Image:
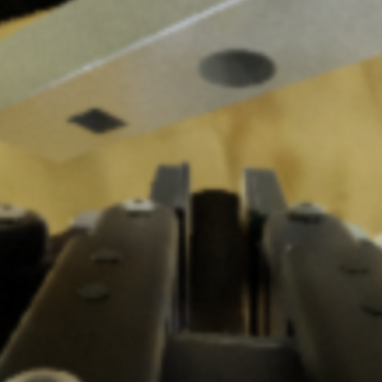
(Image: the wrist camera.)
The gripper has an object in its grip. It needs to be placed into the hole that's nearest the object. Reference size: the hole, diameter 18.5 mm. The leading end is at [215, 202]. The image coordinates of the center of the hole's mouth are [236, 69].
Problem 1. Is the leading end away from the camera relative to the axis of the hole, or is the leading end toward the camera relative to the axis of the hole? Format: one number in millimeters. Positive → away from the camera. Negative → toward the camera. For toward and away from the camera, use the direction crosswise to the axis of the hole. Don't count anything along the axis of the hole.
3
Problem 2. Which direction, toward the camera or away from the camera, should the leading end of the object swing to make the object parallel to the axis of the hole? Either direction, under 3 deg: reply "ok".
Toward
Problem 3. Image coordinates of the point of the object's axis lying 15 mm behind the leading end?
[214, 268]
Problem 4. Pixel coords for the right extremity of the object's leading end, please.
[248, 203]
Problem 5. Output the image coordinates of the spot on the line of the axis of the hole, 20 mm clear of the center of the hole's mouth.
[236, 148]
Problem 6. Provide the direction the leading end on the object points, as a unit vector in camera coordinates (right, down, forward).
[0.08, -0.73, 0.68]
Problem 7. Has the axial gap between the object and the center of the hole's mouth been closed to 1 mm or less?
No
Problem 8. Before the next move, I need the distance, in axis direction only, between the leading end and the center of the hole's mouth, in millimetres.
32
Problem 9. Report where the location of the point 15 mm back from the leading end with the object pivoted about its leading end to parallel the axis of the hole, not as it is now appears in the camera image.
[214, 273]
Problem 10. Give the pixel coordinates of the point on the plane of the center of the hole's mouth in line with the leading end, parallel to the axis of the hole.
[218, 74]
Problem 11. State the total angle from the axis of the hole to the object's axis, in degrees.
12
